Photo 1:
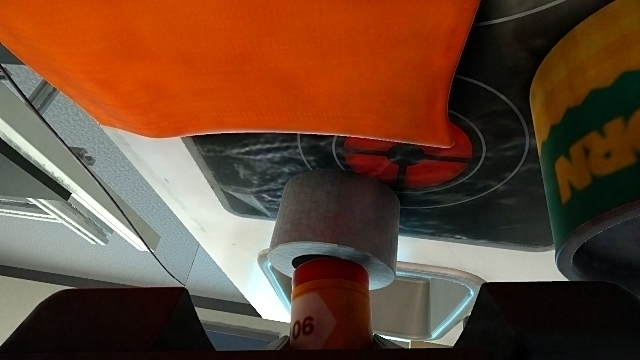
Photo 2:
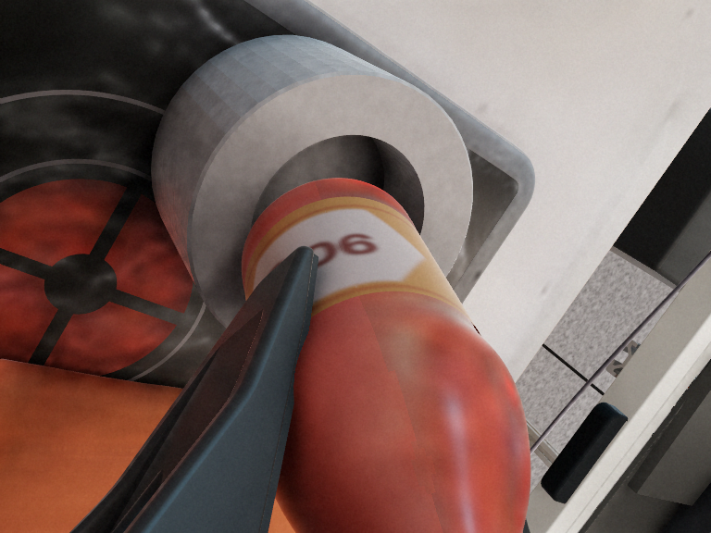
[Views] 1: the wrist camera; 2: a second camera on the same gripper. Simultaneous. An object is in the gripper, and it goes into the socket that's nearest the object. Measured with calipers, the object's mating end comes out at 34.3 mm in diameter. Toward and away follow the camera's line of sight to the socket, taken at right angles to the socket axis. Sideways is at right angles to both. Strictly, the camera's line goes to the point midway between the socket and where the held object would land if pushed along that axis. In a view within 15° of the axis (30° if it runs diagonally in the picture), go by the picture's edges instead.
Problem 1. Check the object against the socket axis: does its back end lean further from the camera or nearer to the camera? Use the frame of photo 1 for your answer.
nearer

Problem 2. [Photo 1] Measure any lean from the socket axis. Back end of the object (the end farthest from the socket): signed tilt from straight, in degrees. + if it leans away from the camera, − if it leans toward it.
-9°

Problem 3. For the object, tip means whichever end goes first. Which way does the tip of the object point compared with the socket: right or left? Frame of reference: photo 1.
Left

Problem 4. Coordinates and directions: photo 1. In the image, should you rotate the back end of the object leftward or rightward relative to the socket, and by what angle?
Leftward, 9°

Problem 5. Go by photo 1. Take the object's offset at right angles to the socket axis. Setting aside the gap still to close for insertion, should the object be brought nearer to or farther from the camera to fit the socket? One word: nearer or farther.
farther
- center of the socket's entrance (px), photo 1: (330, 269)
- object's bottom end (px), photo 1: (330, 273)
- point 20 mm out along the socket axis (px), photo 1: (323, 313)
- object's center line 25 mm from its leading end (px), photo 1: (331, 330)
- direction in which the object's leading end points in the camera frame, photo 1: [0.00, -0.76, 0.65]
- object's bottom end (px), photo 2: (330, 256)
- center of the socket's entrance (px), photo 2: (341, 226)
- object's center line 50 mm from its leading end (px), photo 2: (390, 426)
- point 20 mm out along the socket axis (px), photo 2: (385, 270)
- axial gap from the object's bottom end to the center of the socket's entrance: 3.7 mm
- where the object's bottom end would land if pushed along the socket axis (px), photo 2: (323, 249)
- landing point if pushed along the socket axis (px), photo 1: (331, 265)

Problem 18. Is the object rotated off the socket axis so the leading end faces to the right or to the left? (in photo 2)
right

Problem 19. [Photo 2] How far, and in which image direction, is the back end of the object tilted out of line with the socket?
10° to the left
